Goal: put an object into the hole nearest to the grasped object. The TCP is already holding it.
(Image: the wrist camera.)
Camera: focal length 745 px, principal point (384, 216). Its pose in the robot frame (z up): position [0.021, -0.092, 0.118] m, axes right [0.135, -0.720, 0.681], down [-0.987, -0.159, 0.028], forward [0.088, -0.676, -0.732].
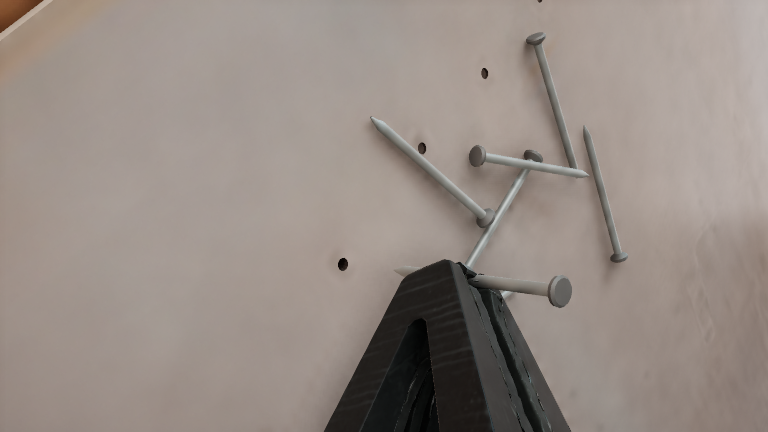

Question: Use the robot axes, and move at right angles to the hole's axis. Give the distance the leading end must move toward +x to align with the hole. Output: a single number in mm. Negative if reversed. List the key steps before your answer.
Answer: Move toward the bottom of the picture ≈ 0.1 mm, along [-1.00, -0.03, 0.00]
Move away from the viewer ≈ -6.4 mm, along [0.03, -1.00, 0.00]
x: 0.1 × -1.0 + -6.4 × 0.03 = -0.3 mm
Answer: -0.3
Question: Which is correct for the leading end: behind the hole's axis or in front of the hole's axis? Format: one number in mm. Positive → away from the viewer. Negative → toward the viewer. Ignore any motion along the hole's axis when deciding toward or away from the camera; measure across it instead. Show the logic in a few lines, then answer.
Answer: Leading end at (394, 270), hole at (343, 264)
Gap along the axis ≈ 7.1 mm
Pushed straight in, it lands at (368, 267)
Its miss has a component of 25.8 px away from the viewer
Scale that way ≈ 4.02 px/mm
Offset = 25.8 / 4.02 = 6.4 mm
Answer: 6.4
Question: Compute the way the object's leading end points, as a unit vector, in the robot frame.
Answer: [0.01, -0.08, -1.00]
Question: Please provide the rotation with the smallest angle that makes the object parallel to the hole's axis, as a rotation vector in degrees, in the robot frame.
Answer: [5, 1, 0]
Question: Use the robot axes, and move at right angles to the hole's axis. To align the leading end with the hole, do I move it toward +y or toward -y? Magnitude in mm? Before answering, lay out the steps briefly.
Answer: Move toward the bottom of the picture ≈ 0.1 mm, along [-1.00, -0.03, 0.00]
Move away from the viewer ≈ -6.4 mm, along [0.03, -1.00, 0.00]
y: 0.1 × -0.03 + -6.4 × -1.0 = 6.4 mm
Answer: +y, 6.4 mm
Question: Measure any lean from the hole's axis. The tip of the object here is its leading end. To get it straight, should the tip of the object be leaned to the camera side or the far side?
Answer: Lean it 5° to the camera side.
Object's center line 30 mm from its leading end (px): (518, 286)
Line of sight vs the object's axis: 39 degrees
